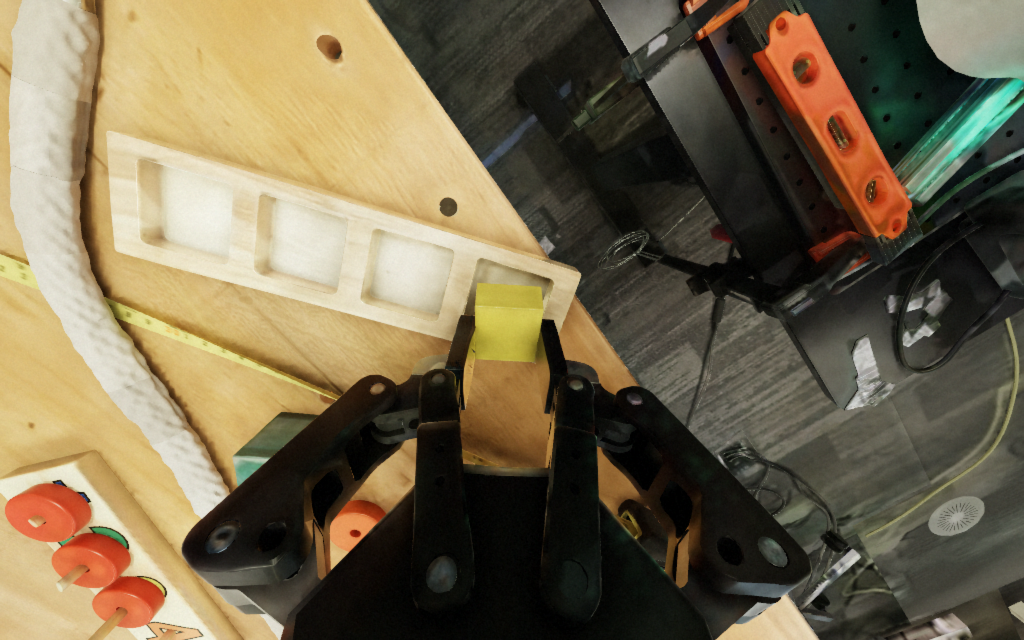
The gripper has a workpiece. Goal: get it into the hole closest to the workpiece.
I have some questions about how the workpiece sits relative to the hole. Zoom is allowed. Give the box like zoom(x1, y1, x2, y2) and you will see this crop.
zoom(440, 260, 610, 430)
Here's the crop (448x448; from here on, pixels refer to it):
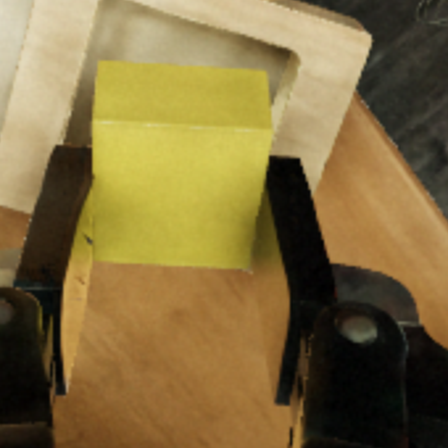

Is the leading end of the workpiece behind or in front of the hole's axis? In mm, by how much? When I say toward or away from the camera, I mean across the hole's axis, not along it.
0.2 mm in front

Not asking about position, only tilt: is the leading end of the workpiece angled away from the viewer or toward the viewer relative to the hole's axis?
toward

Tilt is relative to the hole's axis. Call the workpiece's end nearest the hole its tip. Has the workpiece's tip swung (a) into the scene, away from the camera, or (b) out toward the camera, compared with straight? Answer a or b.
b

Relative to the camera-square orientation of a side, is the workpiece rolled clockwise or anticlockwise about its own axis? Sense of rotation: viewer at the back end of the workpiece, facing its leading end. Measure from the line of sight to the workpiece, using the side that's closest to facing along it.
clockwise

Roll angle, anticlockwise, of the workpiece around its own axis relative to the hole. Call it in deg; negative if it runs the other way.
13

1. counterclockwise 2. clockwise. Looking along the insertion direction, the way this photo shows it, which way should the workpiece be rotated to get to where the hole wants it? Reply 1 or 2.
2
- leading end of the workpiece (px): (177, 137)
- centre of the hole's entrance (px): (173, 118)
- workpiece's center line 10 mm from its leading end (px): (176, 175)
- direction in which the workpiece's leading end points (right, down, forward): [-0.01, -0.66, 0.75]
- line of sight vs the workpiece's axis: 40°
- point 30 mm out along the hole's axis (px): (174, 170)
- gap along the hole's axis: 13.2 mm
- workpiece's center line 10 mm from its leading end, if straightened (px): (177, 155)
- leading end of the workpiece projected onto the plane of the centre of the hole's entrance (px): (176, 117)
